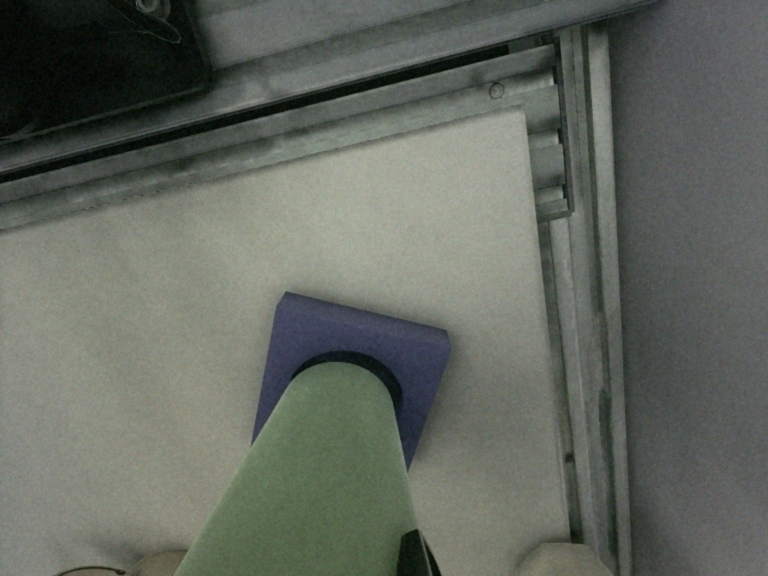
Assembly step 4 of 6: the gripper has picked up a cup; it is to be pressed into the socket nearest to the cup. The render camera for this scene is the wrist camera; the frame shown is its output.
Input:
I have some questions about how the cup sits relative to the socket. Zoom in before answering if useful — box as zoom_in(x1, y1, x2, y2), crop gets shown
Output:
zoom_in(140, 196, 520, 576)
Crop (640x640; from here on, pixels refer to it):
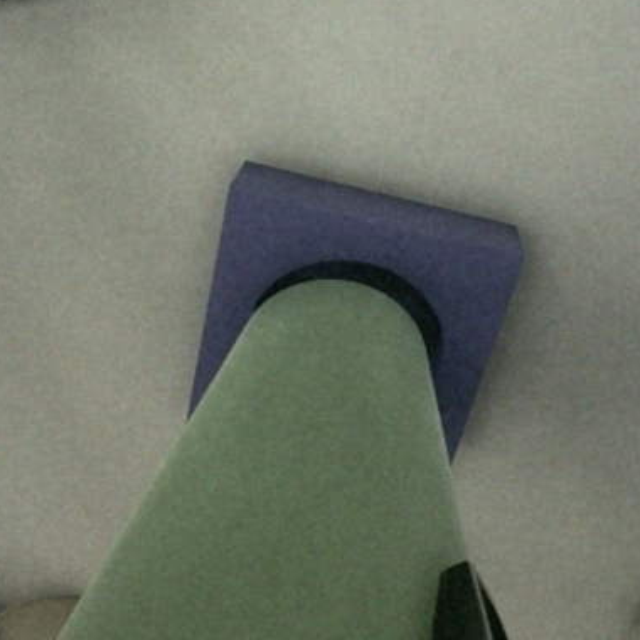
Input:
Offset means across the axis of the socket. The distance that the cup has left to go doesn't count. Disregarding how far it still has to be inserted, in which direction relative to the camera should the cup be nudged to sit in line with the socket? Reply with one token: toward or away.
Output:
away
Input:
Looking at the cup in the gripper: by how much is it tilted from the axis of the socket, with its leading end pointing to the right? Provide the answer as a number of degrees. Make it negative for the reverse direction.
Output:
0
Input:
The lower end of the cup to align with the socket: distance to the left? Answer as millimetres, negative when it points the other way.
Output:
-3
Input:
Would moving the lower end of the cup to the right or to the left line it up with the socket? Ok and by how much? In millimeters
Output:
Right, 3 mm
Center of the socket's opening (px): (344, 348)
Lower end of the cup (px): (334, 357)
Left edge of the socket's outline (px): (245, 332)
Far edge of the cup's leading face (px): (321, 430)
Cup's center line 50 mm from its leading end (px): (313, 473)
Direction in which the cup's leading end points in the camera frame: [0.01, -0.35, 0.94]
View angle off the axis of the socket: 36°
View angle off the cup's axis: 37°
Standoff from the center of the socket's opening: 10 mm
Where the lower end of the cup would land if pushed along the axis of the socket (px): (337, 339)
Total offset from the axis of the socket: 4 mm
